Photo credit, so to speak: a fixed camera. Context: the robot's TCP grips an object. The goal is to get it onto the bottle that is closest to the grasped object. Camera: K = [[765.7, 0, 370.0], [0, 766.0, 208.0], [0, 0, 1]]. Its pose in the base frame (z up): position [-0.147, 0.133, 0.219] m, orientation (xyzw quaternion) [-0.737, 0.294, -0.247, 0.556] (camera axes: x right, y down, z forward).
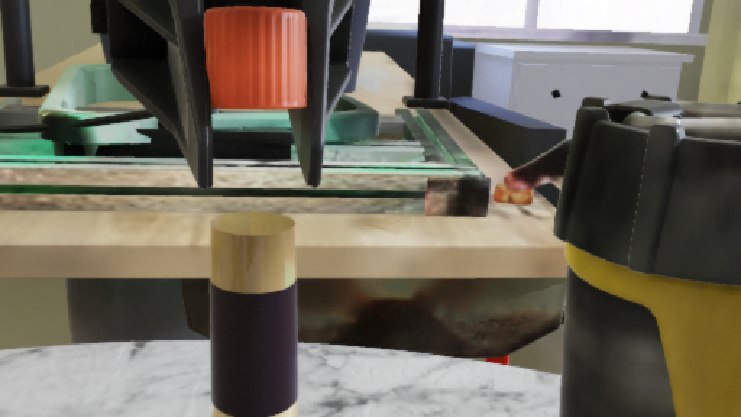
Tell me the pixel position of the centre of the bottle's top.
(253, 222)
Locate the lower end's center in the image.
(257, 106)
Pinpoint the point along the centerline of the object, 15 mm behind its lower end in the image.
(255, 41)
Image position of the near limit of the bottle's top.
(252, 235)
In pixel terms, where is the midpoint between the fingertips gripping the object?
(267, 165)
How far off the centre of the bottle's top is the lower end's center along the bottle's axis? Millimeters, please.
28 mm
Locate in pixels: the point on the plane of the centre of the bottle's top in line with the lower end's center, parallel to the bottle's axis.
(257, 219)
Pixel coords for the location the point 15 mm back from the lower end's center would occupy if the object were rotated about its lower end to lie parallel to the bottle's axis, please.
(257, 41)
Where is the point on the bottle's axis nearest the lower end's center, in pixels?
(252, 107)
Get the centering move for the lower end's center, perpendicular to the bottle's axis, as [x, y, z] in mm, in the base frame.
[-2.1, -1.2, 0.0]
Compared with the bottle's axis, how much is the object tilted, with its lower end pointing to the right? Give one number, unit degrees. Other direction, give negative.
1
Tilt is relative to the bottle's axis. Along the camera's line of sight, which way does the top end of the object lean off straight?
Away from the camera
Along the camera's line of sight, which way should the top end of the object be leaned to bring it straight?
Toward the camera
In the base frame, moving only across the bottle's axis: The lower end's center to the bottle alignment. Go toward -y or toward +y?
-y
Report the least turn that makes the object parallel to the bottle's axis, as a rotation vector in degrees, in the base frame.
[5, -2, 0]
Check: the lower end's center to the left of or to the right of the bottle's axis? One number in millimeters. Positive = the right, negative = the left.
1
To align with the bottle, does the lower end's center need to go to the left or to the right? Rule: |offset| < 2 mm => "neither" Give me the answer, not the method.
neither
